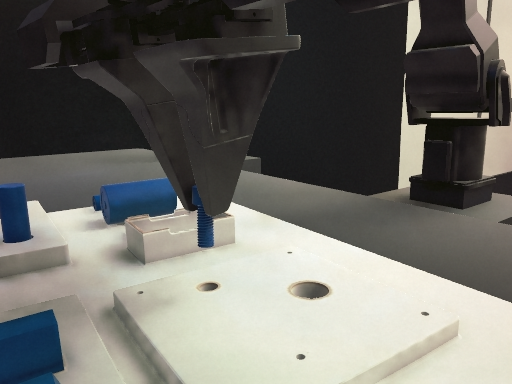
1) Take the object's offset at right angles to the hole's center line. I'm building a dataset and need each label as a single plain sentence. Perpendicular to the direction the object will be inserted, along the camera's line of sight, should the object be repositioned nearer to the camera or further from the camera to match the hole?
It should be repositioned further from the camera.
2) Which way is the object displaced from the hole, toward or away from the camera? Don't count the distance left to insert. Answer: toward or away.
toward
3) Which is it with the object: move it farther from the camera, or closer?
Move it farther from the camera, 5 mm.
